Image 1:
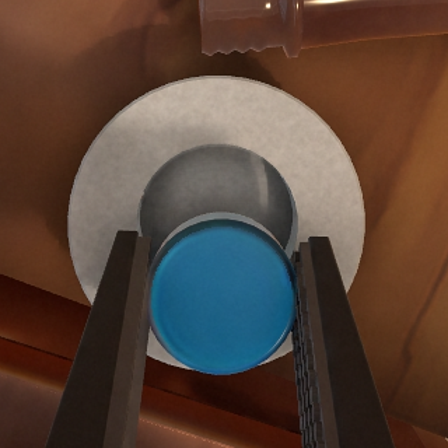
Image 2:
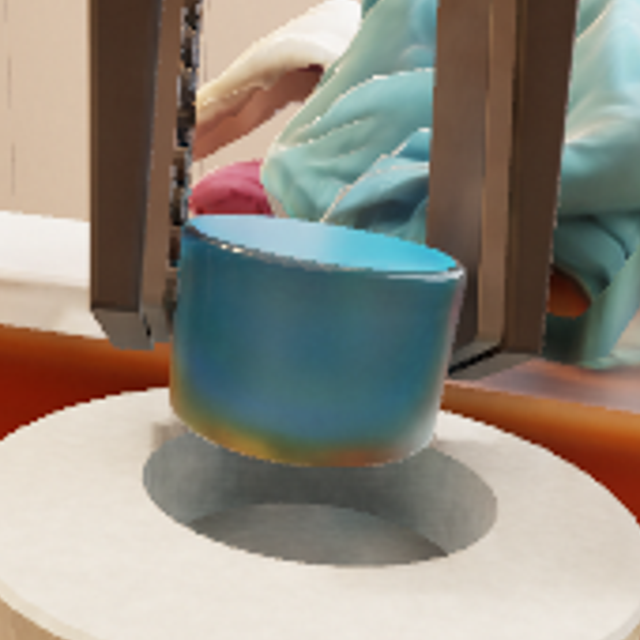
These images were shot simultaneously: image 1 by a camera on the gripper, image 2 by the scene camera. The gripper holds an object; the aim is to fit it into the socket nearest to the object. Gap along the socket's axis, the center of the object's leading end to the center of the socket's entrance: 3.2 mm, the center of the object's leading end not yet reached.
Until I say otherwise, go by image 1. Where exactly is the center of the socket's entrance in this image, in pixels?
(217, 224)
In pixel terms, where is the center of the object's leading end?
(220, 282)
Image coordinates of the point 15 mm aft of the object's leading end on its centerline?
(221, 293)
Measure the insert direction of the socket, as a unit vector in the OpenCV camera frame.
[-0.04, -0.02, 1.00]
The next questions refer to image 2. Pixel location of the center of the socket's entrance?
(325, 477)
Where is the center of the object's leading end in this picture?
(304, 410)
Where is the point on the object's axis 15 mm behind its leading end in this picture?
(320, 289)
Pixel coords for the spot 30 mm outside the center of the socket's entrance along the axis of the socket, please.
(359, 184)
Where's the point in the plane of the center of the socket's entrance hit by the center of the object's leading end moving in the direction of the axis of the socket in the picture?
(302, 435)
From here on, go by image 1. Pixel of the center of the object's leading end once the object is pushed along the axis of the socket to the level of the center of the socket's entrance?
(220, 279)
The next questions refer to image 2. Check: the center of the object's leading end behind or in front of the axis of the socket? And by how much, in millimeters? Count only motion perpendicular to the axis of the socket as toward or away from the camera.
12.5 mm behind
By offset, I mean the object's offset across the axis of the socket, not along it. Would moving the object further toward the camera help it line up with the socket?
Yes
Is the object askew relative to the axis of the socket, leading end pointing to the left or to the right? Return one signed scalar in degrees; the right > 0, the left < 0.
-1
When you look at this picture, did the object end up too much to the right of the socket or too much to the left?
left
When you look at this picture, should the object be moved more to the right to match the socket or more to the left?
right
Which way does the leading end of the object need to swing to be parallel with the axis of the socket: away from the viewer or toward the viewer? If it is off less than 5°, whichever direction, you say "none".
none
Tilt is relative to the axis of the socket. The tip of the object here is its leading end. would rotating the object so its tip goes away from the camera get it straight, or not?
no
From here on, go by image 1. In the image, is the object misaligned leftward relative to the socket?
No
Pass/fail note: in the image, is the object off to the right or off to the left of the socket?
Off to the right
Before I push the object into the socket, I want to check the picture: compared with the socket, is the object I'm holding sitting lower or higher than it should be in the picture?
lower
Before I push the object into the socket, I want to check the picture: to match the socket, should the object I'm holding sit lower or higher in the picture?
higher
